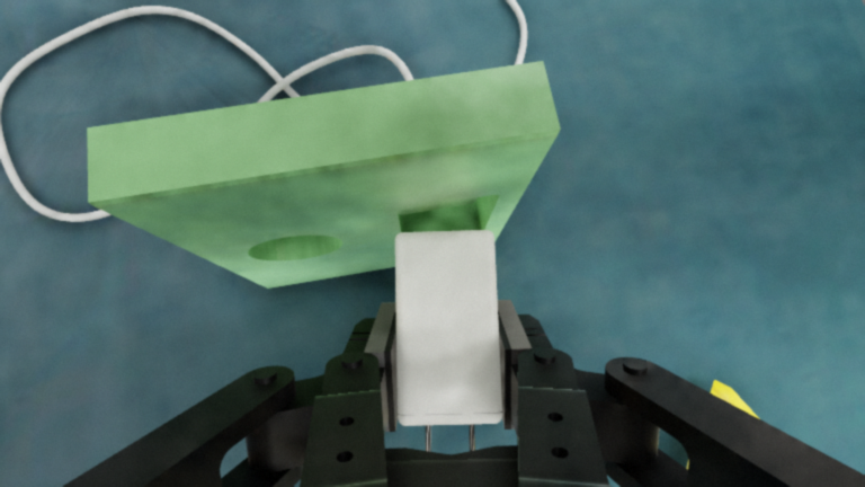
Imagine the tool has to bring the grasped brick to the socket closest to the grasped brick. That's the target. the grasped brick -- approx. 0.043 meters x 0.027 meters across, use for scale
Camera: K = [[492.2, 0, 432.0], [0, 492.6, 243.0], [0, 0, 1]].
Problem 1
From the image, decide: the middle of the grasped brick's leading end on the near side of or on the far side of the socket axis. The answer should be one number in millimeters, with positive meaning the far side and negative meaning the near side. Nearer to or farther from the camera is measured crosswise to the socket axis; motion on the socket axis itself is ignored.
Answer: -1.9
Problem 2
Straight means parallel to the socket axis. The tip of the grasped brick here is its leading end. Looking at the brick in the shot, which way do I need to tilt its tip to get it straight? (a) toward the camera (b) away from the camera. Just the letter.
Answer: b
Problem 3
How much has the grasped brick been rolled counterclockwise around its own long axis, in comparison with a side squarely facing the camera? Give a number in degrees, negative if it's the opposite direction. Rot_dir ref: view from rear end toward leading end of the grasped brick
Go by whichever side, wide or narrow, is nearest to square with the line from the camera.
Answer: 0
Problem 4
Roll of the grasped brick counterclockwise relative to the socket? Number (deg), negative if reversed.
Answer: 3
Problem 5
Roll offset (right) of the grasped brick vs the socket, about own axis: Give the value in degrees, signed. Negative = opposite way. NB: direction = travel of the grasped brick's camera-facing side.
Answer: -3
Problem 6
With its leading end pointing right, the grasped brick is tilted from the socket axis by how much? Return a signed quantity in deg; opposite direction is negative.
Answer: 9
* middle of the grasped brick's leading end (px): [444, 242]
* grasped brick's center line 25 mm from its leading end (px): [446, 323]
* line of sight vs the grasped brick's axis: 81°
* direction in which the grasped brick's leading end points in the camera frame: [-0.03, -0.99, 0.15]
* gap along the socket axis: 6.0 mm
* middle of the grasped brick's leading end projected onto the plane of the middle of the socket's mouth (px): [440, 223]
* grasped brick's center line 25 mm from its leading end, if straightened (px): [459, 322]
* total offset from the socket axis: 2.4 mm
